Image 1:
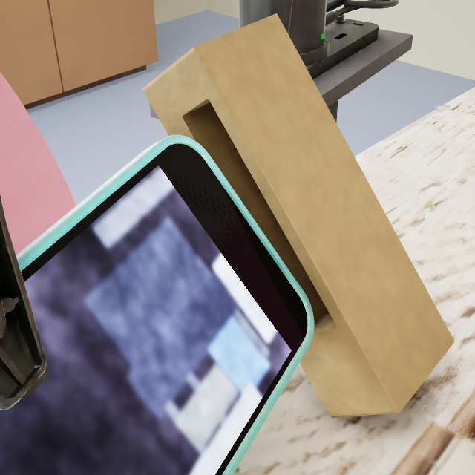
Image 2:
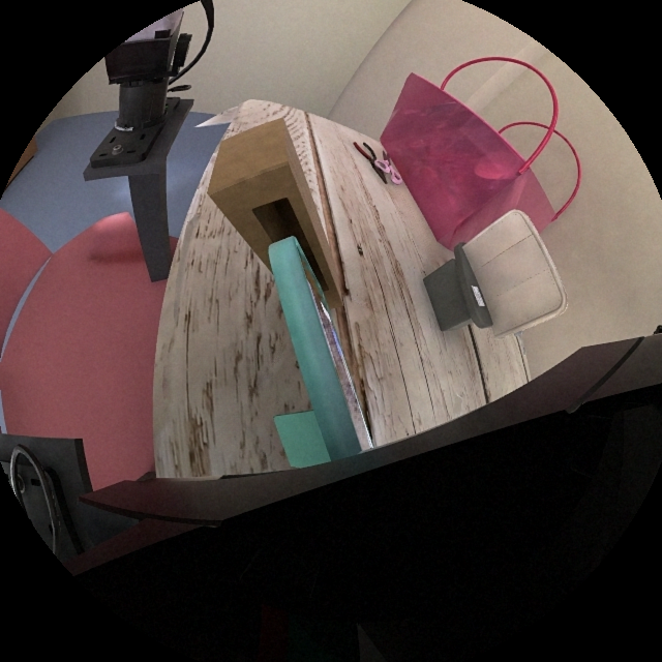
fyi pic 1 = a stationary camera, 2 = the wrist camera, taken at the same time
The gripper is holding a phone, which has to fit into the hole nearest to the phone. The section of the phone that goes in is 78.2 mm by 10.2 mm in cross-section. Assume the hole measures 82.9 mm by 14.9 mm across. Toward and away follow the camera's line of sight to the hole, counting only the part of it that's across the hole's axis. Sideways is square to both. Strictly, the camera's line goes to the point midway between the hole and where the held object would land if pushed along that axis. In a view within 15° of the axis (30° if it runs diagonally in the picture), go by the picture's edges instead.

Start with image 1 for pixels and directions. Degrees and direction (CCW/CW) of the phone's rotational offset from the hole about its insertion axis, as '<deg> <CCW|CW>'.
2 CW

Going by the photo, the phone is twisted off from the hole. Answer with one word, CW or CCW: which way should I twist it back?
CCW

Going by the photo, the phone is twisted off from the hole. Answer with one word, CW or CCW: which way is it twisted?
CW

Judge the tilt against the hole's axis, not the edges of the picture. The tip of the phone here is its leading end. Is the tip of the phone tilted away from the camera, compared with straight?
Yes

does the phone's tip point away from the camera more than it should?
yes

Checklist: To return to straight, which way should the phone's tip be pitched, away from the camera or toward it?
The tip should be pitched 5° toward the camera.

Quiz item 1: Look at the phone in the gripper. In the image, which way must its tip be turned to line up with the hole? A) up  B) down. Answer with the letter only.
B

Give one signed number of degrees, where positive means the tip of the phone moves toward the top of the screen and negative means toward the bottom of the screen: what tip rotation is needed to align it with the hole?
-10
